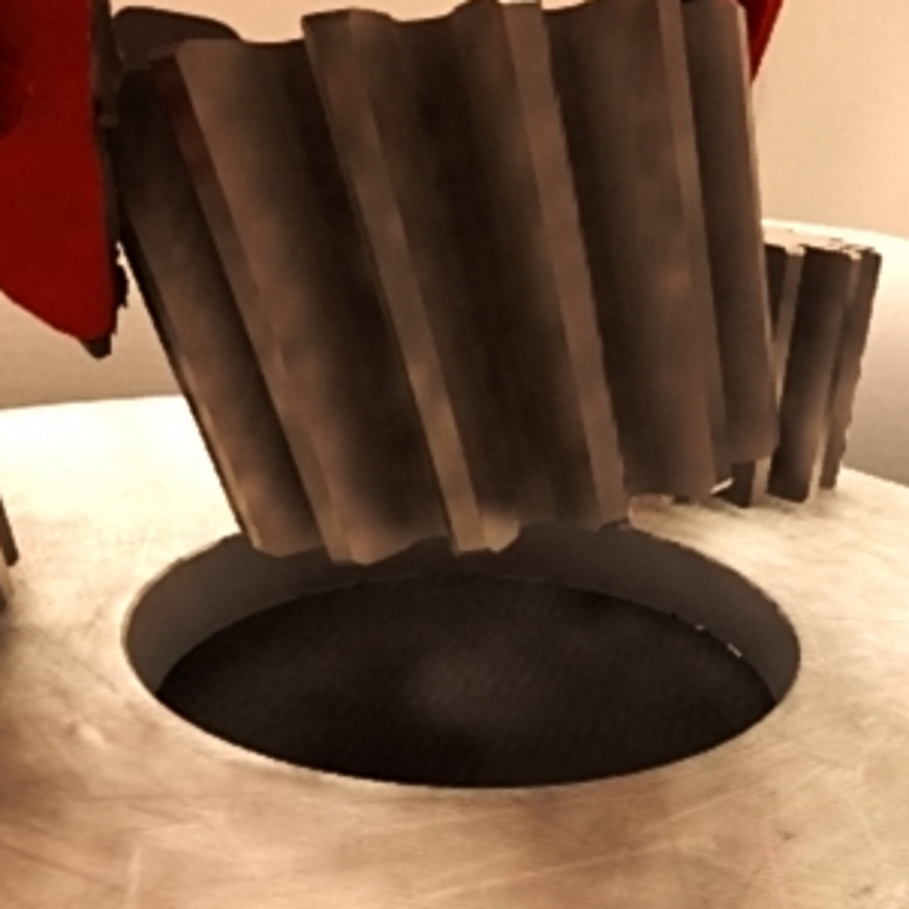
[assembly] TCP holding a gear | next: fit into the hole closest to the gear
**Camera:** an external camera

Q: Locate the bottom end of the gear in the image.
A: [518, 471]
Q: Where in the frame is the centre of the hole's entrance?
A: [488, 608]
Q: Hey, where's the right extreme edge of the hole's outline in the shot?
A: [789, 621]
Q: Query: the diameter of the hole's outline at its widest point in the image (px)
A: 674
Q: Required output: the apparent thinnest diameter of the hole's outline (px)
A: 281
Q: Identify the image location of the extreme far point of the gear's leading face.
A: [518, 421]
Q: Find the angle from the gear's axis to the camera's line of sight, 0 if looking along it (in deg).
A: 77.8
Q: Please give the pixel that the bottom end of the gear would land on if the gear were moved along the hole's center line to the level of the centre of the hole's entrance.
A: [517, 583]
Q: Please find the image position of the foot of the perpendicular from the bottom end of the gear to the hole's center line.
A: [486, 489]
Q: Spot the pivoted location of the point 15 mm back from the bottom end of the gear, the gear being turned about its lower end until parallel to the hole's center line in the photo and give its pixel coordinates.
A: [519, 254]
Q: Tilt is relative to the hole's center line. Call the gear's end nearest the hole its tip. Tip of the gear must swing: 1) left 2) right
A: 1
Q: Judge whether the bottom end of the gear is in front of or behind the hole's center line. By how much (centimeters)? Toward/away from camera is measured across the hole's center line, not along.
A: 0.53 cm behind
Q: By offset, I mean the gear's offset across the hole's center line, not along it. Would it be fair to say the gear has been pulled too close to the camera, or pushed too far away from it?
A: pushed
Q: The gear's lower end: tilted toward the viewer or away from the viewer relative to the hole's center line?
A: Toward
